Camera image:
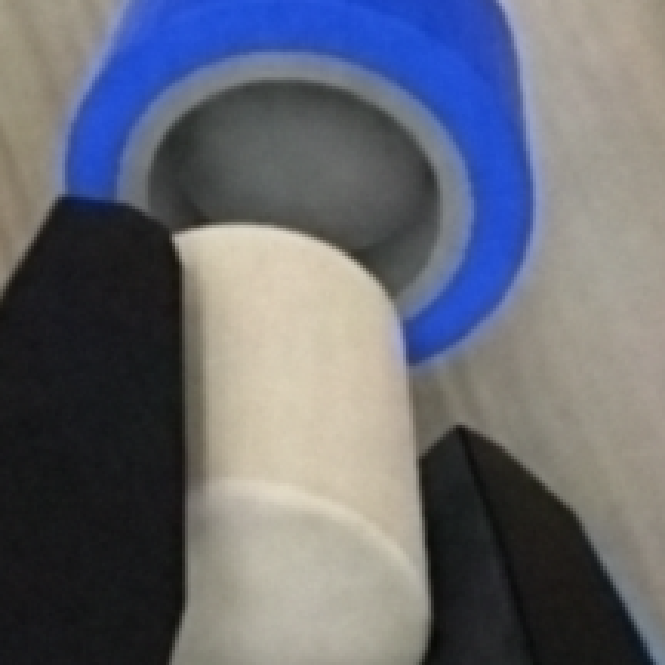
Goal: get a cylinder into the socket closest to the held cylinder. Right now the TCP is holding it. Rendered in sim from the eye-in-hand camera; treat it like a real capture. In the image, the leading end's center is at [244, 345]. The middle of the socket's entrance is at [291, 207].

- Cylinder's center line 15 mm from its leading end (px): [239, 472]
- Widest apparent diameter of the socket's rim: 297 px
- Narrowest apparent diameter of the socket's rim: 240 px
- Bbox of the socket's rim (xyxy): [146, 80, 440, 323]
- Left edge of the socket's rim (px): [147, 180]
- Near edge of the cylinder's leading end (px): [265, 220]
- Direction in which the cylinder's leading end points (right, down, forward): [0.08, -0.48, 0.87]
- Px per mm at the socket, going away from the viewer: 7.7
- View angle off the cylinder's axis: 43°
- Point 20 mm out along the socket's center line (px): [272, 331]
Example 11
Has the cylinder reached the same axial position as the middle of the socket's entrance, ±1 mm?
No
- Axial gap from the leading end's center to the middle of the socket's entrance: 23 mm
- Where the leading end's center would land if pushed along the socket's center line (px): [270, 201]
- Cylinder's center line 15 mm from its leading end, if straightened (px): [222, 467]
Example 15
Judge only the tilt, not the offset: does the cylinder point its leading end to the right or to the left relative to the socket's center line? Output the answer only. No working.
Left
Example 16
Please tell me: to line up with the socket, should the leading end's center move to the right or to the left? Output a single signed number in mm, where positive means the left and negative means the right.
-2
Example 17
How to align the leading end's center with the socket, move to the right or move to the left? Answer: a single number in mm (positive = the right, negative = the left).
2
